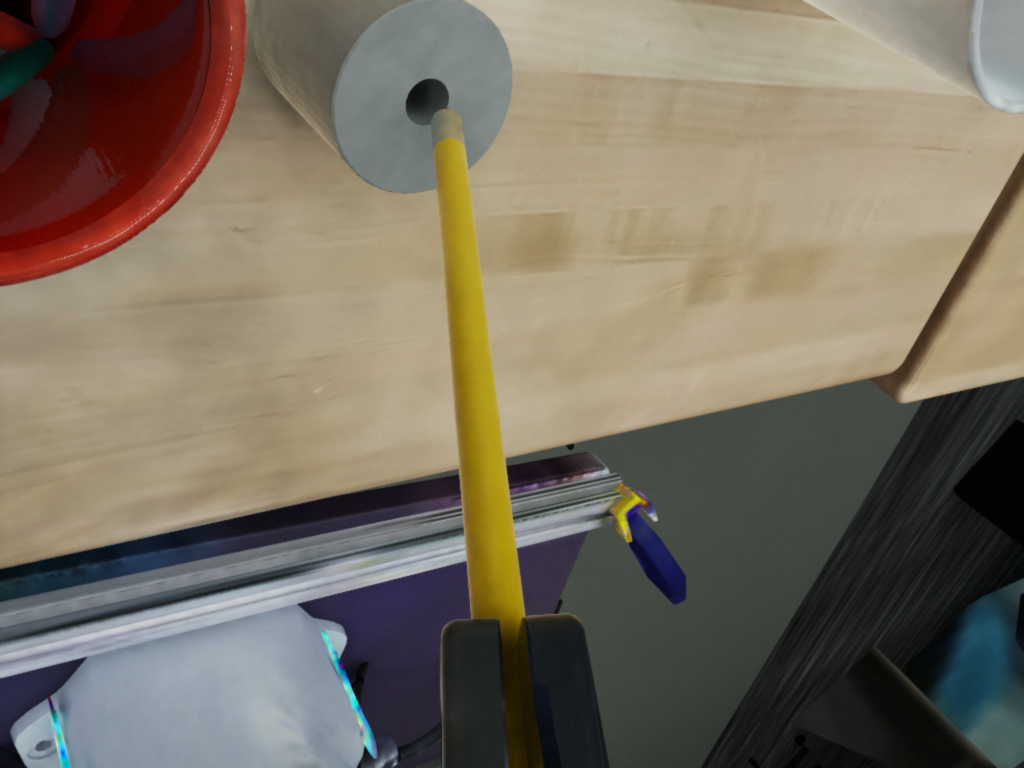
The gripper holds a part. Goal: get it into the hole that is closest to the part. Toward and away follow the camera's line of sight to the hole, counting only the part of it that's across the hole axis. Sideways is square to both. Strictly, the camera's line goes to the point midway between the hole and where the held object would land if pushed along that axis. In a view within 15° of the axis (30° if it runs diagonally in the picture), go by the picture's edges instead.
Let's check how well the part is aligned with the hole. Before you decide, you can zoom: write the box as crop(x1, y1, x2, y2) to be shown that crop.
crop(340, 0, 560, 220)
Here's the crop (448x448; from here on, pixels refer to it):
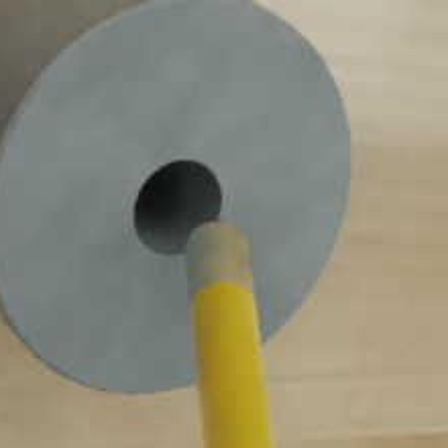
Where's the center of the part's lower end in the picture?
[215, 241]
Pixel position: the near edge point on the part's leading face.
[197, 222]
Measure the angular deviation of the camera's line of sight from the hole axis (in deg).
36°
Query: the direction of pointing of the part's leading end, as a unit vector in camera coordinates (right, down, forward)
[-0.10, -0.70, 0.70]
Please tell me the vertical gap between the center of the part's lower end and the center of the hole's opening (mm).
13.2 mm
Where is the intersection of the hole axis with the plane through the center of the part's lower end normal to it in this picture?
[230, 253]
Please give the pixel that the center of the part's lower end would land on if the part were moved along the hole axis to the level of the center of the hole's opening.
[162, 196]
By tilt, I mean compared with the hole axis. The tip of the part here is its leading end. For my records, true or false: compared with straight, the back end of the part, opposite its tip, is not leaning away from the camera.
True
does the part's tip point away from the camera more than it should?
yes
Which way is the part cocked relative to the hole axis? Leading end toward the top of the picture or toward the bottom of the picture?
Up
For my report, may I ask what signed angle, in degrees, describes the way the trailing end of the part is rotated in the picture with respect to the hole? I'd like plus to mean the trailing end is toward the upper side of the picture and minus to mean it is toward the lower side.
-20°
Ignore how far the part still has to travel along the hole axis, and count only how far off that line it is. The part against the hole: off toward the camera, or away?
toward the camera
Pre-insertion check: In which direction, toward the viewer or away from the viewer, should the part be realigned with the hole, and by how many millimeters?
Away from the viewer, 2.7 mm
